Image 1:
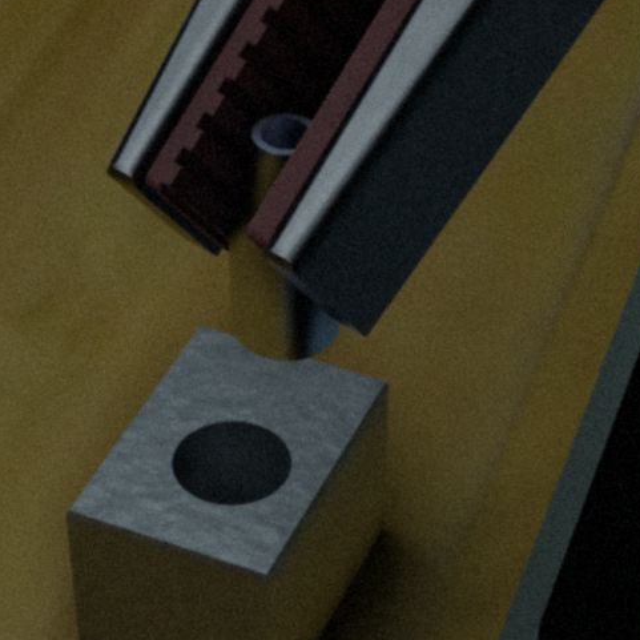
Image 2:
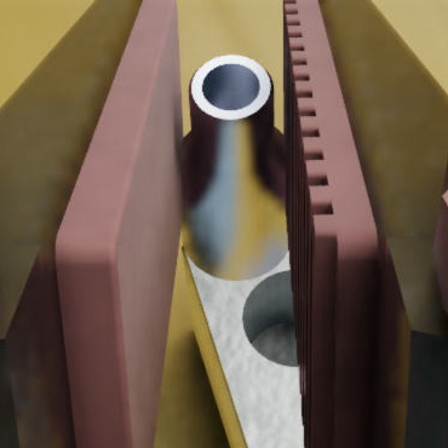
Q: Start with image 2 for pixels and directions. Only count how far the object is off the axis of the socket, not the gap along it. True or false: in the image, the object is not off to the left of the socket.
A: False

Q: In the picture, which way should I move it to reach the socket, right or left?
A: right

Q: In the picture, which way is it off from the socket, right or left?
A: left

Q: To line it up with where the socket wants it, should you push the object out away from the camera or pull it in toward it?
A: Push out

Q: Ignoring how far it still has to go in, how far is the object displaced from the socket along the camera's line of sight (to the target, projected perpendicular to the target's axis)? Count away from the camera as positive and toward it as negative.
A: -1.8 mm

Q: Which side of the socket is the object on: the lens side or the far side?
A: the lens side
